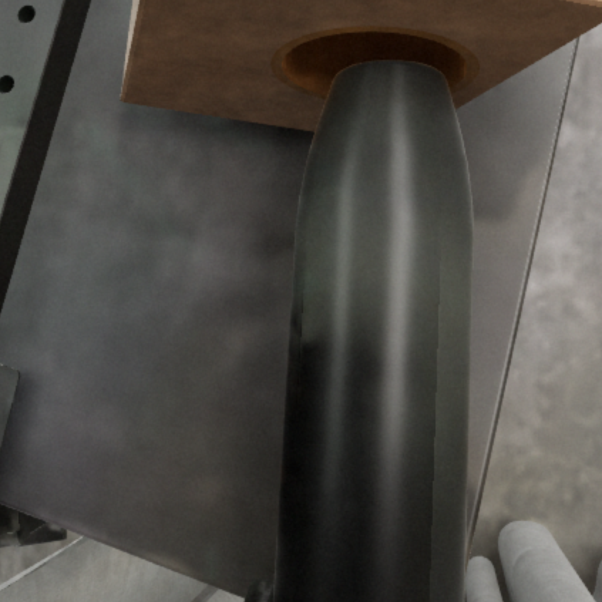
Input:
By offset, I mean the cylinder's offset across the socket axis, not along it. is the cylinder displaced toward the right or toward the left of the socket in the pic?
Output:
toward the right
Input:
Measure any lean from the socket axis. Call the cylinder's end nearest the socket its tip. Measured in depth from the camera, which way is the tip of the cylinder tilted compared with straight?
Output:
Toward the camera
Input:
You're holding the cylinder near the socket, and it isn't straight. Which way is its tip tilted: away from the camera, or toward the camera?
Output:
toward
